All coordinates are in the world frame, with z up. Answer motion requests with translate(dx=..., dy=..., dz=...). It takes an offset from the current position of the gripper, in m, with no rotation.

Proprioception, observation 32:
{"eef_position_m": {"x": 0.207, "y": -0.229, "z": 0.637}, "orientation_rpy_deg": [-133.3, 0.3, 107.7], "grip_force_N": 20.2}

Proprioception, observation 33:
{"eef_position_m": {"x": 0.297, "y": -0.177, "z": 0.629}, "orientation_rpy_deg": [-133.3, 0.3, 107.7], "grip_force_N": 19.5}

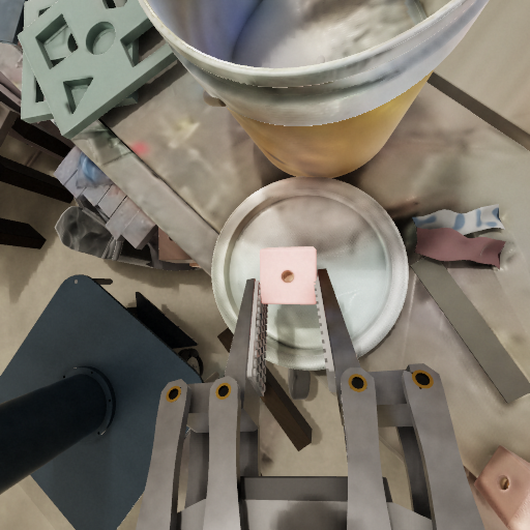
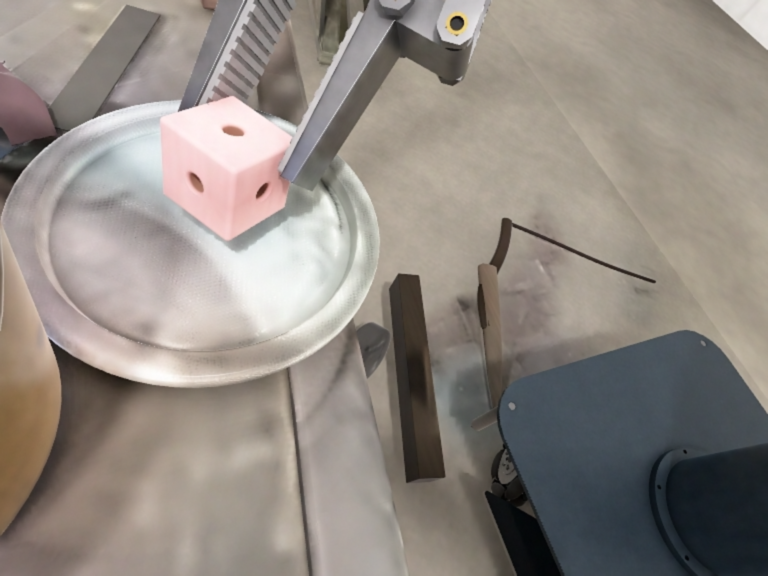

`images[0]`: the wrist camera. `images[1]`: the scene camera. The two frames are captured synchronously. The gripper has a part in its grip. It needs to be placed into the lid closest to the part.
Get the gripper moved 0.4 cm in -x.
translate(dx=-0.004, dy=0.000, dz=0.000)
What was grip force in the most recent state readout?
19.5 N
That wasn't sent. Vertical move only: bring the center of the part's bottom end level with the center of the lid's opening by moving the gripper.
translate(dx=0.000, dy=0.000, dz=-0.013)
